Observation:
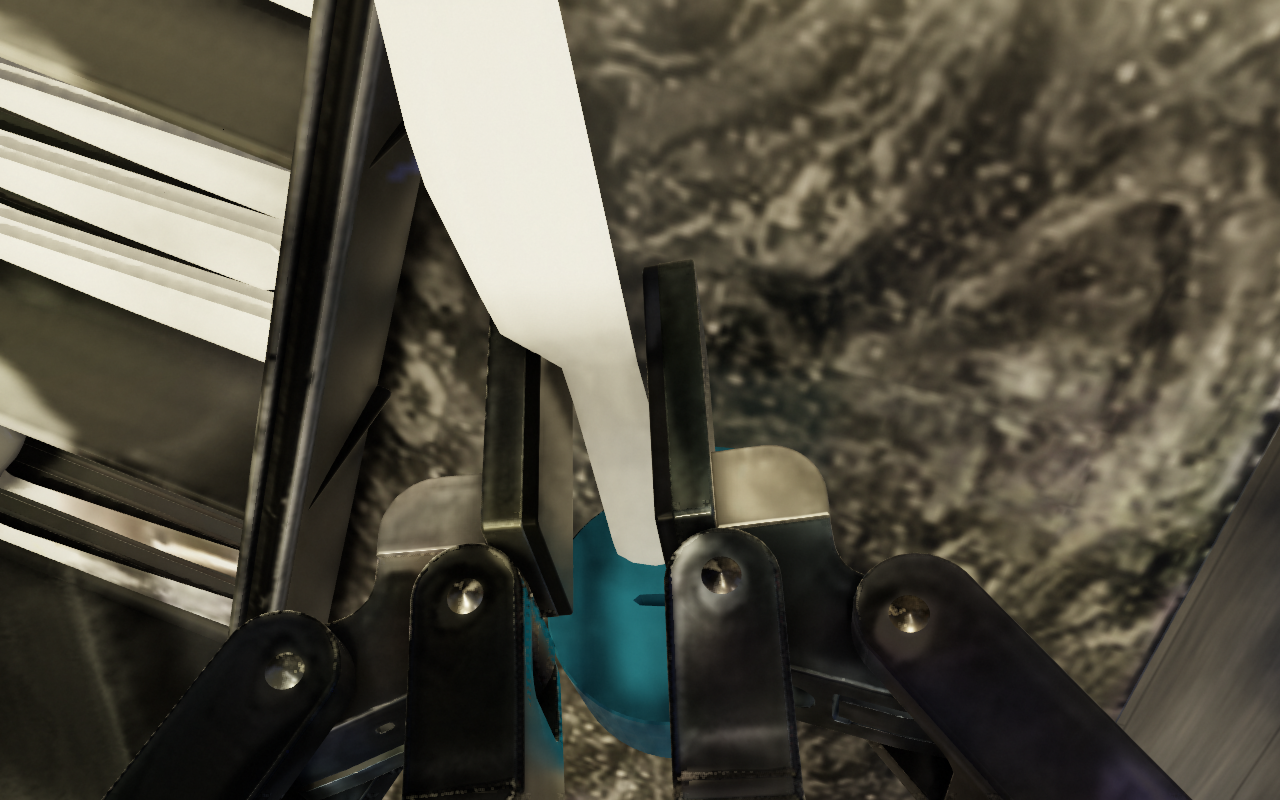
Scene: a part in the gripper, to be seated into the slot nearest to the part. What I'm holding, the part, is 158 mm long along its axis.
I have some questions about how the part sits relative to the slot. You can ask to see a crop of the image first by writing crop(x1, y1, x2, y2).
crop(590, 390, 820, 620)
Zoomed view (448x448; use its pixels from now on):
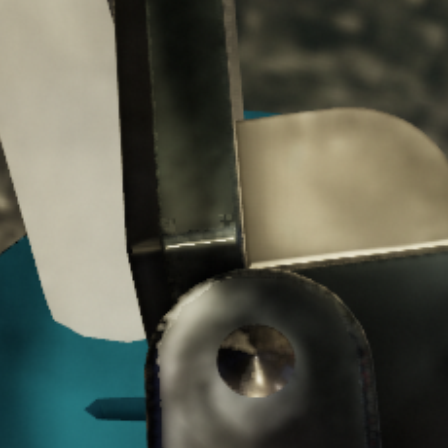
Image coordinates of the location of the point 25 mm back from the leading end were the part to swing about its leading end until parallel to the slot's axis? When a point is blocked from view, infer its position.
[91, 219]
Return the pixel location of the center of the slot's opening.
[153, 408]
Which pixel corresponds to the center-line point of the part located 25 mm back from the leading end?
[96, 243]
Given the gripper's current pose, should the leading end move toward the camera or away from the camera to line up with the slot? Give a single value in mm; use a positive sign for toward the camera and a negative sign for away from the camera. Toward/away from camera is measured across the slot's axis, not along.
0
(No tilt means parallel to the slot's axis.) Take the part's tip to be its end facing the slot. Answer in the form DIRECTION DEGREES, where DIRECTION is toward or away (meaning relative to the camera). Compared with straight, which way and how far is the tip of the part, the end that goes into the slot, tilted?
away 5
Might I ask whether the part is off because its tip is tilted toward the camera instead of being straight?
No
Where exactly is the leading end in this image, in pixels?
[129, 334]
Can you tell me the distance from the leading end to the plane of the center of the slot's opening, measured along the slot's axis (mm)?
19
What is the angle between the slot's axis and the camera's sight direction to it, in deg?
21
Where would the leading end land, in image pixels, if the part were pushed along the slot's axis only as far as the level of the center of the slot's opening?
[152, 405]
